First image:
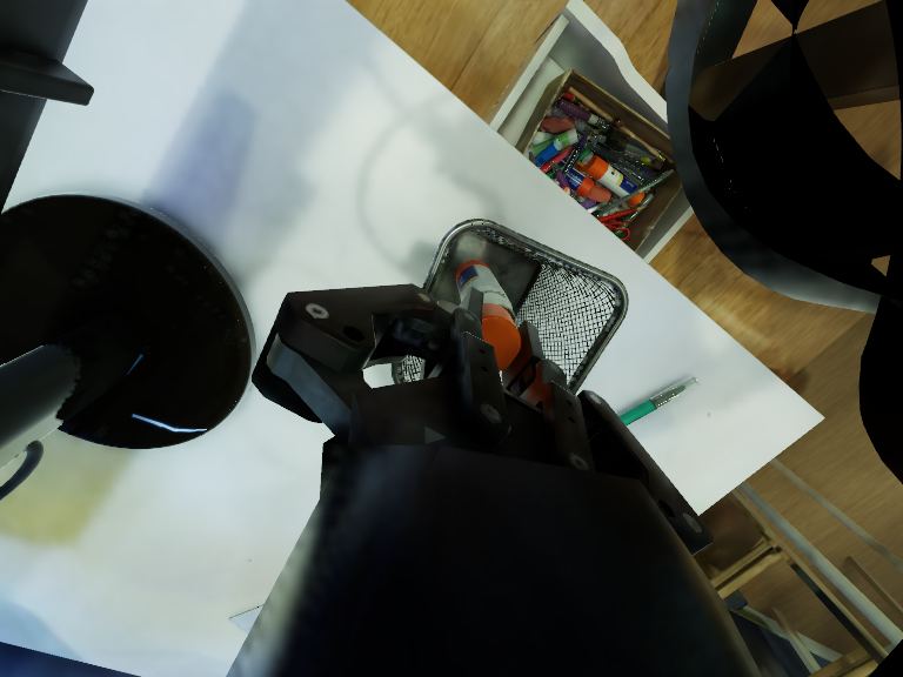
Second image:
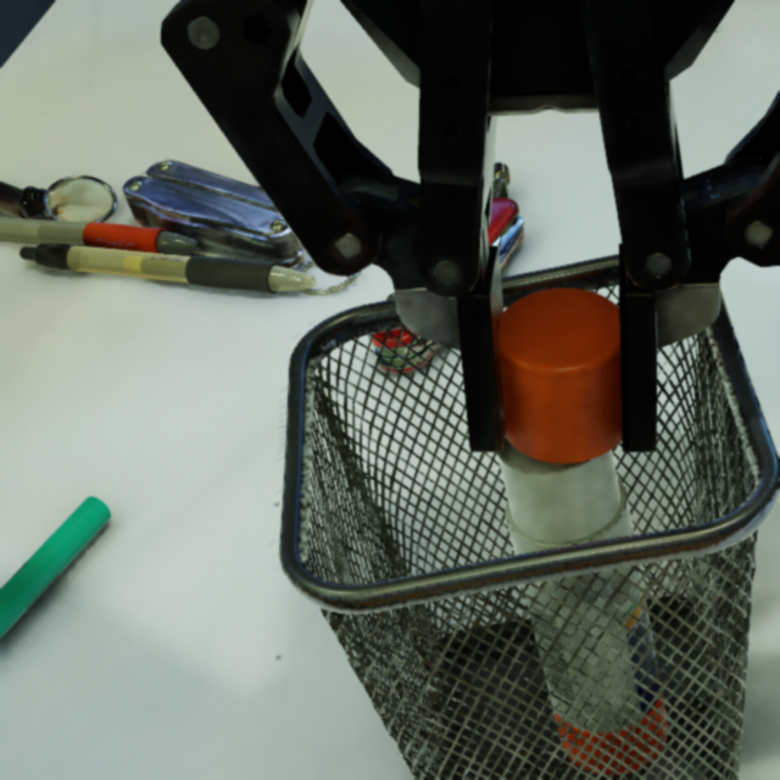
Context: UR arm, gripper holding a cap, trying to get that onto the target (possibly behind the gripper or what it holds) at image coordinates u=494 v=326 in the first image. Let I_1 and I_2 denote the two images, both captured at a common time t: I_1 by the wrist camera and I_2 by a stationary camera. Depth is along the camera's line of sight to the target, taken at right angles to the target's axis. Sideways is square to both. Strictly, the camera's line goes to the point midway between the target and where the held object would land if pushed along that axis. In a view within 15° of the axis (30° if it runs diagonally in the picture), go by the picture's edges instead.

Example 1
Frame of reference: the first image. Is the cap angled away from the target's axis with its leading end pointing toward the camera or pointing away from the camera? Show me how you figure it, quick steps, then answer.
Leading end at (486,329)
20 mm back along its center line: (490,341)
If it were straight, that would be at (492,345)
The difference has a component of 4.7 px toward the camera
At about 1.95 px/mm, that's 4.7 / 1.95 = 2.4 mm
Its back end leans asin(2.4 / 20) = 7° that way, so its leading end points away from the camera
So: away
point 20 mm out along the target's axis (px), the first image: (501,342)
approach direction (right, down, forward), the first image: [-0.06, -0.41, 0.91]
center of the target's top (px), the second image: (551,436)
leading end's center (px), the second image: (566,418)
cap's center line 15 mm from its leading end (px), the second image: (562,365)
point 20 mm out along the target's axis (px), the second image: (535,362)
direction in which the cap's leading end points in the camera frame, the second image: [0.12, 0.74, 0.66]
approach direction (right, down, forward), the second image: [0.22, 0.77, 0.60]
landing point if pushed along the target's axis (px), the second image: (567,427)
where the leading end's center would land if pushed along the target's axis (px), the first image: (486,327)
